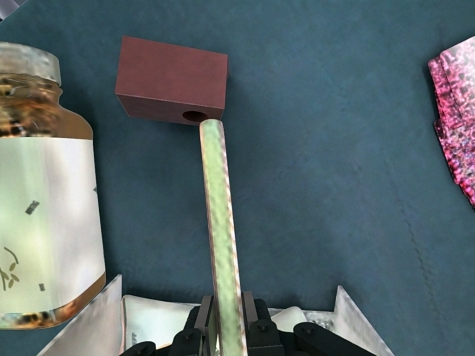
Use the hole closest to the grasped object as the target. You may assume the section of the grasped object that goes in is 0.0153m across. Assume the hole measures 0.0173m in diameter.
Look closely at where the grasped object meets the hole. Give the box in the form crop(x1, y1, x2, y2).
crop(150, 80, 270, 200)
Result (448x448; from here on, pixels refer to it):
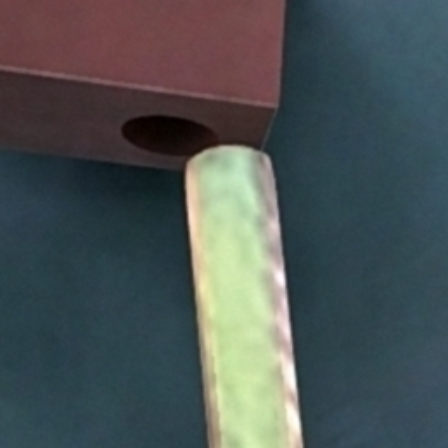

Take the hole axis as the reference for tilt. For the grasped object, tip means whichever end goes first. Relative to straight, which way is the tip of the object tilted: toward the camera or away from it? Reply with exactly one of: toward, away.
toward

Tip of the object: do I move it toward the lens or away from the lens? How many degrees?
Away from the lens, 1.8°

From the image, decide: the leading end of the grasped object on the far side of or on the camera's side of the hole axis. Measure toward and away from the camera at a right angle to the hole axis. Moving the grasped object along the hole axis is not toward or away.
Camera's side

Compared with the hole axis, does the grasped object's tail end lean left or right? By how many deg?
9.3° right

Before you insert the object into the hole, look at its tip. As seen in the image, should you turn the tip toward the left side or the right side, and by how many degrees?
The right side, 9.3 degrees

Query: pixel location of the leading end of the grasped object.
(227, 157)

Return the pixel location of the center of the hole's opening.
(170, 136)

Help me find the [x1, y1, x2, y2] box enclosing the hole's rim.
[120, 115, 220, 156]

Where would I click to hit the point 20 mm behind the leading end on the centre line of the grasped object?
(238, 269)

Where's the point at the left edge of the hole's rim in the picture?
(120, 131)

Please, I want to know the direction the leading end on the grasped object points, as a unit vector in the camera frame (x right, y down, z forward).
[-0.11, -0.99, 0.10]

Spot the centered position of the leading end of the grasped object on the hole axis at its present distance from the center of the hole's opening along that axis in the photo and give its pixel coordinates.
(169, 157)

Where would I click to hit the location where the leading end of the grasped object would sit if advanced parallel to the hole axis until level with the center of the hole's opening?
(229, 136)
